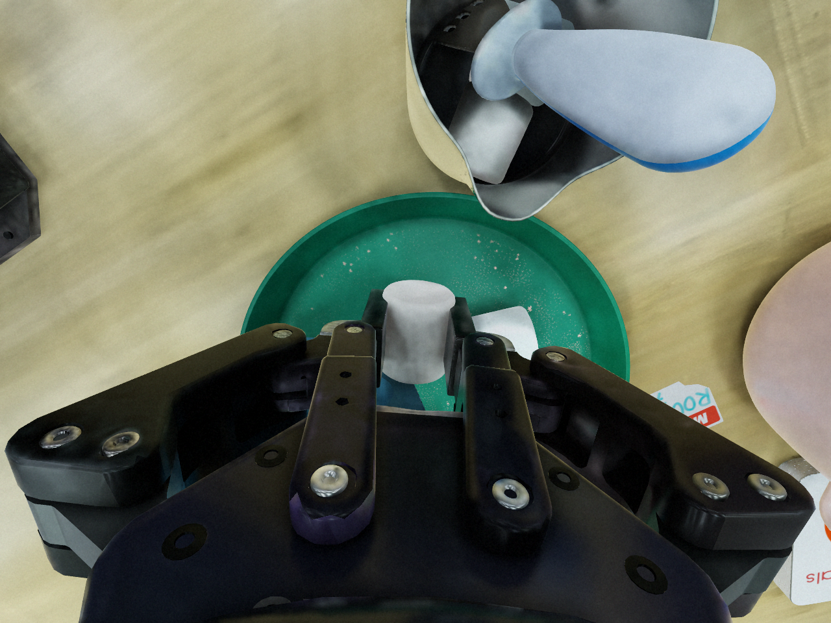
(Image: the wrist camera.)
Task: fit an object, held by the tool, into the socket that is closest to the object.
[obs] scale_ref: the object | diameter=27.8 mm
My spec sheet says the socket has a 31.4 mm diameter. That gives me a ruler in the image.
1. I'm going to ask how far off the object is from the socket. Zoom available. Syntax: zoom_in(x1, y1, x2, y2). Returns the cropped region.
zoom_in(200, 140, 560, 500)
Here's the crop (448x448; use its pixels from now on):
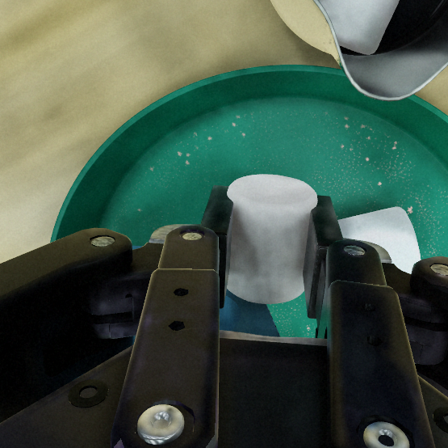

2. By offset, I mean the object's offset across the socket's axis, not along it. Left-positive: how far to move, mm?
22.8 mm

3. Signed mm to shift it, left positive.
22.8 mm

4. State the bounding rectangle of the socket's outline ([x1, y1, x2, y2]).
[131, 287, 240, 342]

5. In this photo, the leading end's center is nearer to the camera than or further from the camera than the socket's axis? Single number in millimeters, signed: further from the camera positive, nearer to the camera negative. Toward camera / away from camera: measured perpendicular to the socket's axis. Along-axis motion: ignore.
+14.6

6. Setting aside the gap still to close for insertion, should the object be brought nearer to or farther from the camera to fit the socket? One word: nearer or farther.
nearer

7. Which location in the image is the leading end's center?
(264, 281)

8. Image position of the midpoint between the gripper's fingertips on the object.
(269, 218)

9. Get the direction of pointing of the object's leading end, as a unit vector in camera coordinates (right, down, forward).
[-0.08, 0.90, 0.42]

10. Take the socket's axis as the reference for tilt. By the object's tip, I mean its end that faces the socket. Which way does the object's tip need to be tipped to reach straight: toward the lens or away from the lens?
Toward the lens, by 7.0°.

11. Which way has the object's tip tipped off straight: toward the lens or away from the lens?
Away from the lens, by 7.0°.

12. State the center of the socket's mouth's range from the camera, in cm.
14.8 cm

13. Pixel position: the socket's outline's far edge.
(193, 287)

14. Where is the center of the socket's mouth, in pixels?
(187, 311)

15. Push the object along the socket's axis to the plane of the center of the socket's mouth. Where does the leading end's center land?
(263, 293)

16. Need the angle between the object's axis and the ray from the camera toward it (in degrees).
57.1

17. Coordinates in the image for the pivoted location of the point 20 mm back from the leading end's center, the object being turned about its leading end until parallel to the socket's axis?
(270, 222)

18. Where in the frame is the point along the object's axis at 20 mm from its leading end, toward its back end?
(269, 225)

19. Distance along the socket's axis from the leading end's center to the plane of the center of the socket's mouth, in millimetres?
4.3 mm

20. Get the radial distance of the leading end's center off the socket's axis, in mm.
27.1
